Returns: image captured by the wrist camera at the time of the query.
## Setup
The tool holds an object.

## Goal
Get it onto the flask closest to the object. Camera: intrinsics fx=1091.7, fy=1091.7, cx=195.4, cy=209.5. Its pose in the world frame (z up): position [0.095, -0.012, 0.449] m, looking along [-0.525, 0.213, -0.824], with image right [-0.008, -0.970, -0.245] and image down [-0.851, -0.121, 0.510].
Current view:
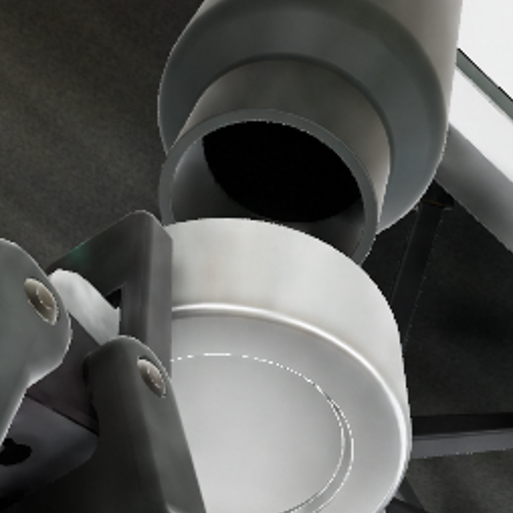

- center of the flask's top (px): (265, 210)
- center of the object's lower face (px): (229, 355)
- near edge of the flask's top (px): (300, 115)
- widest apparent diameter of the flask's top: 224 px
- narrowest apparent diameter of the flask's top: 187 px
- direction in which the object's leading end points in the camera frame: [0.07, -0.56, 0.83]
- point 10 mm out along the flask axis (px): (256, 234)
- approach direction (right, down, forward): [0.24, -0.51, 0.82]
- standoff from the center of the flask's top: 58.3 mm
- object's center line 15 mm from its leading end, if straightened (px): (208, 414)
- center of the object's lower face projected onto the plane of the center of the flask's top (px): (289, 184)
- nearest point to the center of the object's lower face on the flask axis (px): (200, 383)
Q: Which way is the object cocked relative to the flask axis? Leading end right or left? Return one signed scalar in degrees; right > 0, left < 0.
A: -10
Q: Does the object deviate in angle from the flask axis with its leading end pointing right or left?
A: left
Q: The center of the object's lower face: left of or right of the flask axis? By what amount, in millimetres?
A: 2.9 mm right
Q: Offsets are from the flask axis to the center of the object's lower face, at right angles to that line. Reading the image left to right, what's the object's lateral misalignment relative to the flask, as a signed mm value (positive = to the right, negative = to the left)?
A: +2.9 mm
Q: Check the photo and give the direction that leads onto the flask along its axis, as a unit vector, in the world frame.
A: [0.00, 0.00, -1.00]
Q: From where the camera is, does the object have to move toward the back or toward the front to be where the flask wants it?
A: back
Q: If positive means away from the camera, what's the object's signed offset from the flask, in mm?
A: -8.2 mm
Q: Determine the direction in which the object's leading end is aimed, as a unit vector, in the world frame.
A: [0.04, 0.18, -0.98]
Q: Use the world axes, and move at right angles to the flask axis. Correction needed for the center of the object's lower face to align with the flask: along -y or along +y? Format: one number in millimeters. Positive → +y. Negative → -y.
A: 5.0
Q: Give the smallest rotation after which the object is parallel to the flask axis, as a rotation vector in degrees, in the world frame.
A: [-10, 2, 0]
